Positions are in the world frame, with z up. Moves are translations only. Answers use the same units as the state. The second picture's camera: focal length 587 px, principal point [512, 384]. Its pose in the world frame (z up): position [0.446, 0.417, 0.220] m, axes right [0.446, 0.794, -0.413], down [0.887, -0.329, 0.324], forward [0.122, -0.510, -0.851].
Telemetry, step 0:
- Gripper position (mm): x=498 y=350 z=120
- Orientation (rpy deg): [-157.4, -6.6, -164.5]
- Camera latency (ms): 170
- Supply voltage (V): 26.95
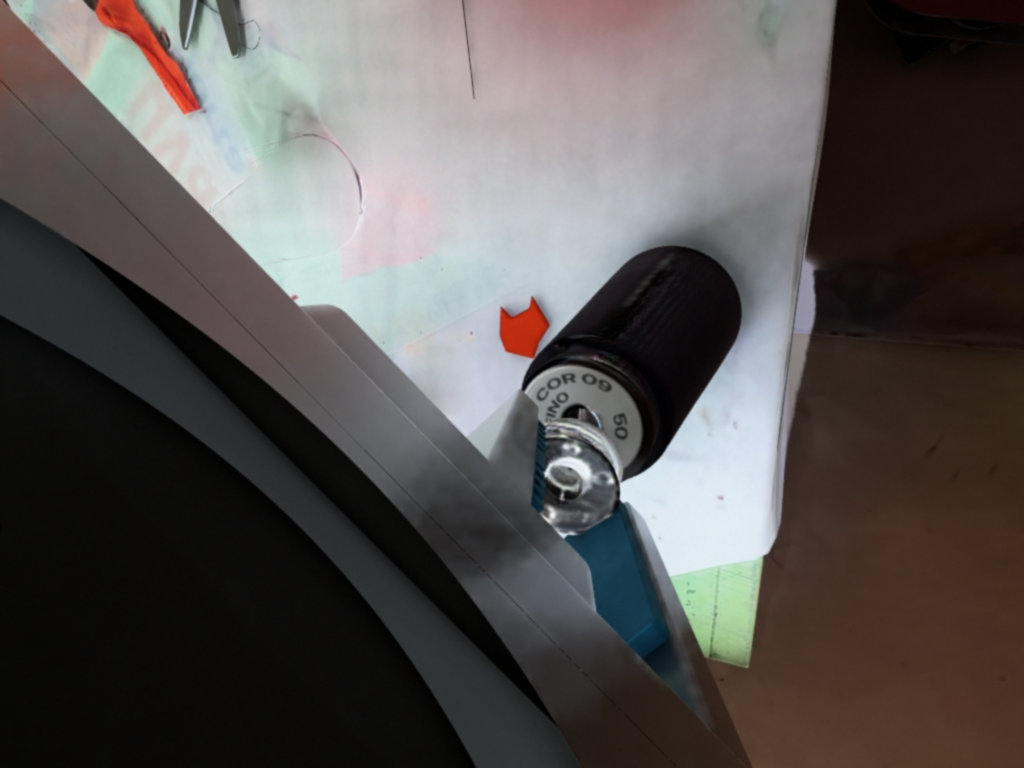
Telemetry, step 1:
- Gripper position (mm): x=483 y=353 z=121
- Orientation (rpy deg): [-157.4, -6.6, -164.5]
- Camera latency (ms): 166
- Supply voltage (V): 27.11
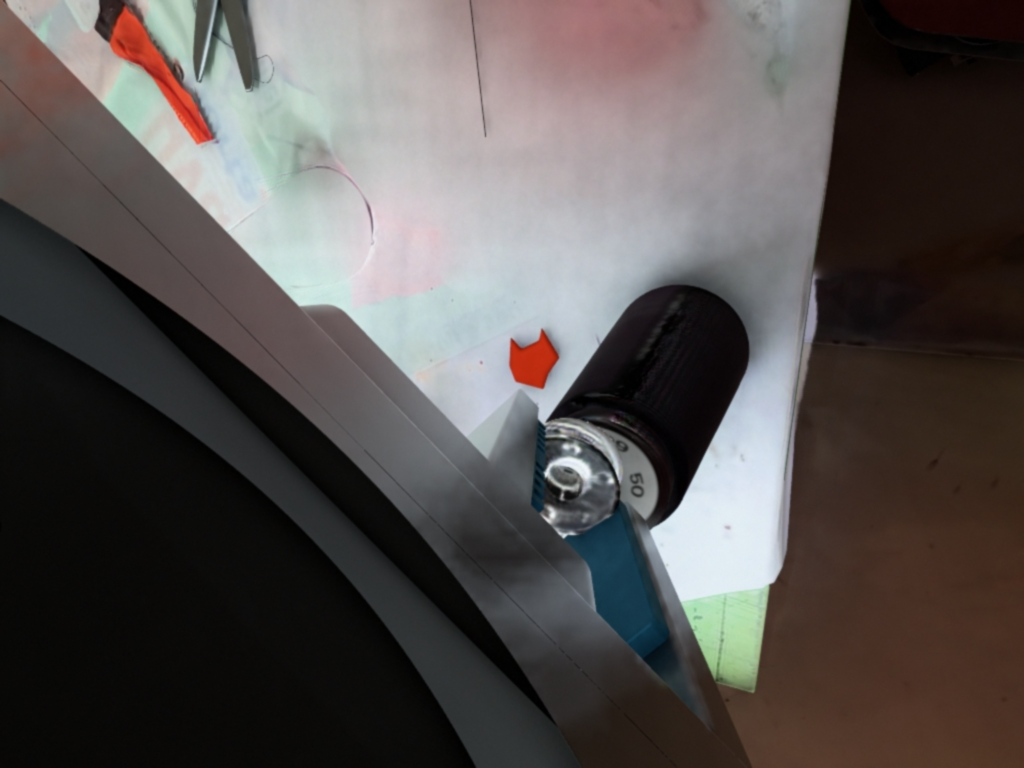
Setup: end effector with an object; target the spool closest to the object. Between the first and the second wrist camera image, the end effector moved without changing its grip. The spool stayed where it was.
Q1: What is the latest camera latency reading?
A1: 166 ms

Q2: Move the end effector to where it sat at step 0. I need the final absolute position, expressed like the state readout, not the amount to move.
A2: x=498 y=350 z=120

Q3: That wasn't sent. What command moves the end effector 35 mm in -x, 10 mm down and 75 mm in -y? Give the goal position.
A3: x=448 y=278 z=111
